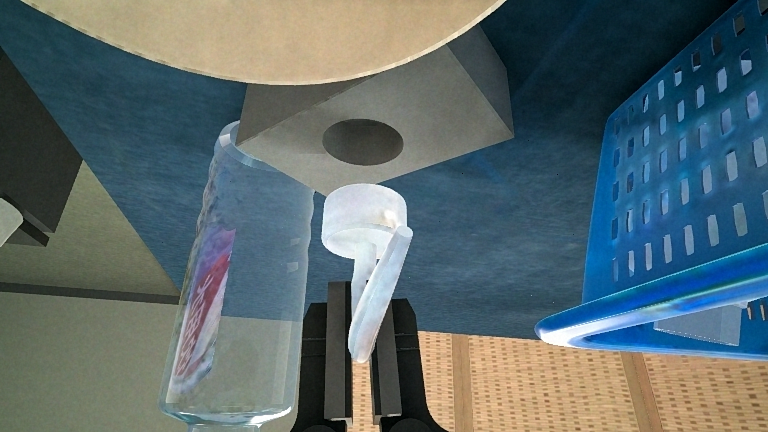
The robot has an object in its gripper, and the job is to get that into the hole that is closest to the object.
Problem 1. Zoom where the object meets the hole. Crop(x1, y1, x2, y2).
crop(160, 0, 580, 420)
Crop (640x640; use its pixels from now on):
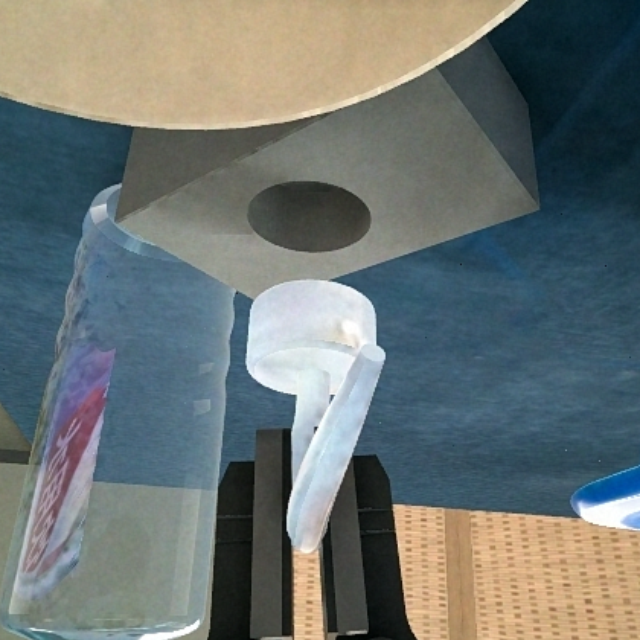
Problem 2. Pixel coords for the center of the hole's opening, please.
(309, 219)
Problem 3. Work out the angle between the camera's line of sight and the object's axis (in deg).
60
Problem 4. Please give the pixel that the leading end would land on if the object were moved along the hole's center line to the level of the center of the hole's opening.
(317, 226)
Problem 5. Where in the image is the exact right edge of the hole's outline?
(371, 223)
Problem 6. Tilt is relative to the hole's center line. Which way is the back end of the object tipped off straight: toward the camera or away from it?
The back end is tipped toward the camera.
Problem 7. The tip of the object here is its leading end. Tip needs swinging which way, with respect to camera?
Toward the camera.
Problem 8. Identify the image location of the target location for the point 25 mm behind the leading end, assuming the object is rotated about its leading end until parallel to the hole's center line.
(307, 406)
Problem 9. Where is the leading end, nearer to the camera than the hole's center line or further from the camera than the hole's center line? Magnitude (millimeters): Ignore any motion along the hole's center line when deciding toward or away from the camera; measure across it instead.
2.6 mm further
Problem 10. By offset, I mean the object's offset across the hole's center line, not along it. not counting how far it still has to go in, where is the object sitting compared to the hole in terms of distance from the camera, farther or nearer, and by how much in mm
farther, 2.6 mm
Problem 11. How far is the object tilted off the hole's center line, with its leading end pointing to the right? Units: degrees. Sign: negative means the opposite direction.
-2
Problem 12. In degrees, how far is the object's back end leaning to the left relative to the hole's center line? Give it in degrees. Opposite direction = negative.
-2
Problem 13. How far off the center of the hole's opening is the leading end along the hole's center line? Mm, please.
24.8 mm
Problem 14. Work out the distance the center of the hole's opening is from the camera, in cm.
16.7 cm
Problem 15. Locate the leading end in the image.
(313, 310)
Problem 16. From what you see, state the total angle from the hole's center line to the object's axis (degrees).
5
